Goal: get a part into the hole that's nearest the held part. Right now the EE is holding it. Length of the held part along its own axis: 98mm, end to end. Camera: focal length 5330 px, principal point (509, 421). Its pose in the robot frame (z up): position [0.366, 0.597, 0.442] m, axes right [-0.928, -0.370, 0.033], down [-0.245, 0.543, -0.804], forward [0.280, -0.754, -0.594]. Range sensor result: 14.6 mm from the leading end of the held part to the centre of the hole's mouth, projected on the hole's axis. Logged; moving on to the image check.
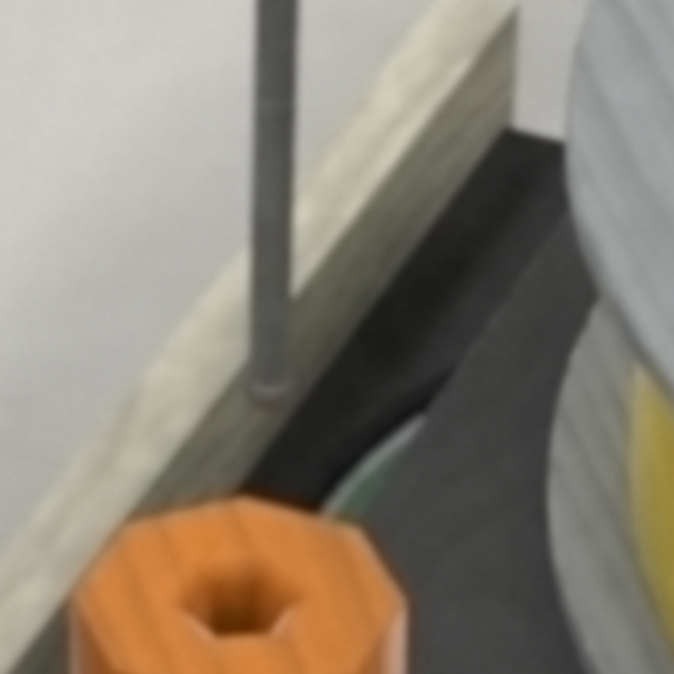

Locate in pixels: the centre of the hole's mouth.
(238, 597)
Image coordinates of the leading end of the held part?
(267, 407)
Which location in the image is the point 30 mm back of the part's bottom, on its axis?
(276, 42)
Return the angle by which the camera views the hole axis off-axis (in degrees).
51.6 degrees
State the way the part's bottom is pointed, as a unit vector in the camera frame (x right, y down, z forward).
[-0.05, 0.81, 0.59]
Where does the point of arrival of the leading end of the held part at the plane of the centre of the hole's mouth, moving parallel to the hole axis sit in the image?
(266, 571)
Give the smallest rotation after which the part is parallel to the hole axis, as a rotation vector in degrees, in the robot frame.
[-1, 1, 0]
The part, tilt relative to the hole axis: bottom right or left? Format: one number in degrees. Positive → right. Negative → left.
-0.7
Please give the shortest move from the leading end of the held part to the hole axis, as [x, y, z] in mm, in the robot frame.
[0.7, 3.5, 0.0]
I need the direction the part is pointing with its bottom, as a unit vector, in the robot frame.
[0.01, 0.01, -1.00]
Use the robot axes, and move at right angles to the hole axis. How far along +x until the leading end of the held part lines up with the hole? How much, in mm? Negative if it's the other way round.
+0.7
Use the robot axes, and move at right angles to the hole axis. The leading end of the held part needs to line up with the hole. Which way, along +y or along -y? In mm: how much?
+y, 3.5 mm
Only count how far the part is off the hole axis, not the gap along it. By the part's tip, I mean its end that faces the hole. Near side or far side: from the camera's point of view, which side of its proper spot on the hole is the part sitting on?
Far side
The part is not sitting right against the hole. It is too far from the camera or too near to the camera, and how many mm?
Too far from the camera, by 2.9 mm.
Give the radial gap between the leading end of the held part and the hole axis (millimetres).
3.6 mm
